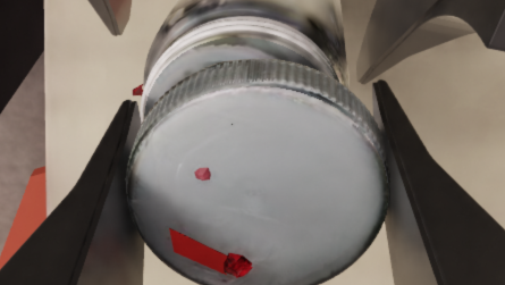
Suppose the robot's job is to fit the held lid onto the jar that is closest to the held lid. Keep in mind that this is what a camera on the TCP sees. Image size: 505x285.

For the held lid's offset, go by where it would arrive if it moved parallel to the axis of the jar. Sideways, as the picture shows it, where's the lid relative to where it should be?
Too far right
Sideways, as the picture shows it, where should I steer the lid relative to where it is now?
Further left
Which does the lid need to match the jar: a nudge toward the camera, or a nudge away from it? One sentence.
It needs a nudge toward the camera.
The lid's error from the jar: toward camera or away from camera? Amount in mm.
Away from camera, 0.9 mm.
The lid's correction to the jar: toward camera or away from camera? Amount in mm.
Toward camera, 0.9 mm.
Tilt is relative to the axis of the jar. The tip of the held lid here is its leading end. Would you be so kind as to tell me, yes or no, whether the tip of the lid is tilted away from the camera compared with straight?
No
